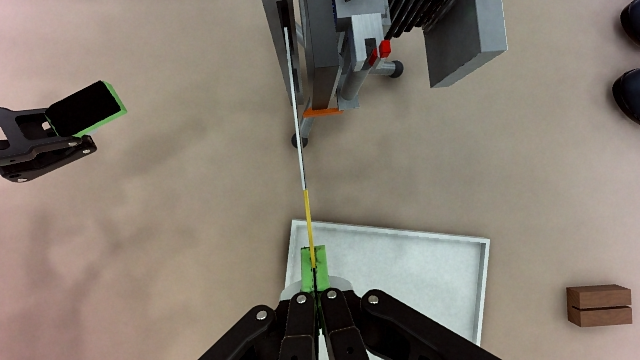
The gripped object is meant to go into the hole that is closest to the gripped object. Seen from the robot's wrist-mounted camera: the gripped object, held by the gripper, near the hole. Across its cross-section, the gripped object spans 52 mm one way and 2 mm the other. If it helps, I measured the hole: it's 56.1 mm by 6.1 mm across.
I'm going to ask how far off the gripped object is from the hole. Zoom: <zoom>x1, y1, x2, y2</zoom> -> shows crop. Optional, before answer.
<zoom>70, 0, 420, 350</zoom>
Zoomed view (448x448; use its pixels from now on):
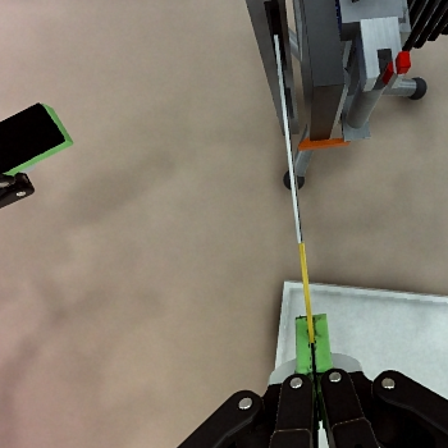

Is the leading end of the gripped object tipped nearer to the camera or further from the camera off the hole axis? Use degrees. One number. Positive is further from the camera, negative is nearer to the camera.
1

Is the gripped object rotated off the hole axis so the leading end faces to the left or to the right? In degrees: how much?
Right, 1°

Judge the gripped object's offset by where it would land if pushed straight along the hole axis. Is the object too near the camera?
Yes

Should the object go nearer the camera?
No

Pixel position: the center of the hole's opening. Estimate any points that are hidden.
(277, 41)

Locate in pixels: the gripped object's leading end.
(281, 68)

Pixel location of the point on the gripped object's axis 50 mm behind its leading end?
(292, 167)

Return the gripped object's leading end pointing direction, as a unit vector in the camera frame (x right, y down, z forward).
[-0.11, -0.99, 0.02]

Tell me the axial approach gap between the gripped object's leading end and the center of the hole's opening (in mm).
14.8 mm

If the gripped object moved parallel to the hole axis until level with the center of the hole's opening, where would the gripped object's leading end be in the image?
(277, 39)
